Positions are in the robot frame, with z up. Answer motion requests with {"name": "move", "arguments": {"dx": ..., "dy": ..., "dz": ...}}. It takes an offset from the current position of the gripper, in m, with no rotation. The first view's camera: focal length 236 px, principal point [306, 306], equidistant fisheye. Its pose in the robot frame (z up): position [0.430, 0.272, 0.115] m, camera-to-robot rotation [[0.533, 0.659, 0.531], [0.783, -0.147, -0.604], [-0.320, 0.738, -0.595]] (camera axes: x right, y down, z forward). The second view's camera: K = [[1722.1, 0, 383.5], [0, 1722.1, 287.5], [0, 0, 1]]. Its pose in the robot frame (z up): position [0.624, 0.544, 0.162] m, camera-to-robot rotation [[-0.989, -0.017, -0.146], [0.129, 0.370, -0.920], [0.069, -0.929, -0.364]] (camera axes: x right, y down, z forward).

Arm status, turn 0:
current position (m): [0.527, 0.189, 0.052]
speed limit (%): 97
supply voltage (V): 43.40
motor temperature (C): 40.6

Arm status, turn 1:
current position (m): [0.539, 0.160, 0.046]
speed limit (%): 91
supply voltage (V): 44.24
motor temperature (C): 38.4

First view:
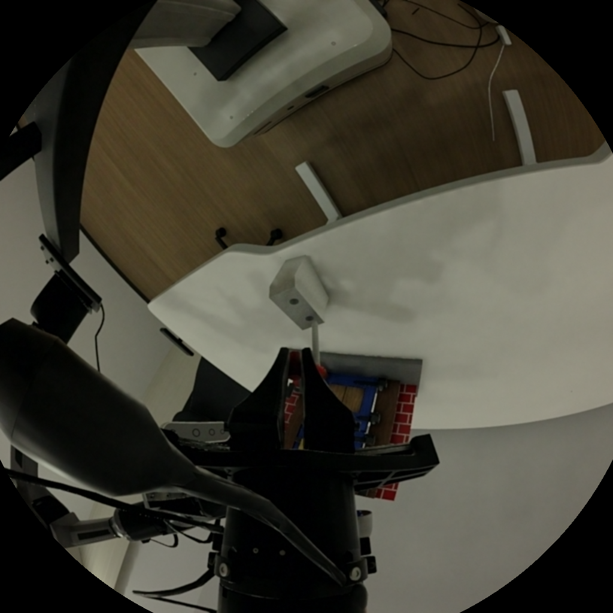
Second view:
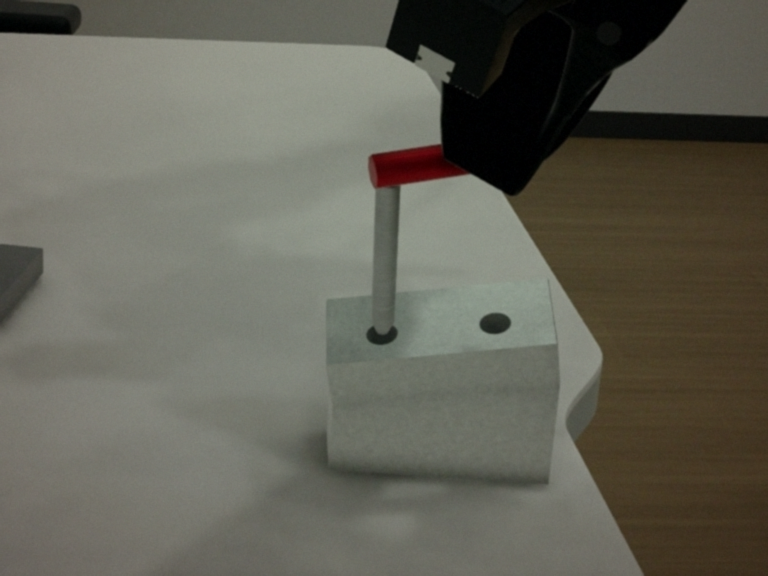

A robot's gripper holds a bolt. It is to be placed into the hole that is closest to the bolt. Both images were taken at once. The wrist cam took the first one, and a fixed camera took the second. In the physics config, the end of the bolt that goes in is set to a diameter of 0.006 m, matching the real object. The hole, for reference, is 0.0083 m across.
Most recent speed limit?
91%
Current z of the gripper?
0.046
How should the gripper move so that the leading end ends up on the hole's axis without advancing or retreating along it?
{"name": "move", "arguments": {"dx": 0.000, "dy": -0.005, "dz": 0.002}}
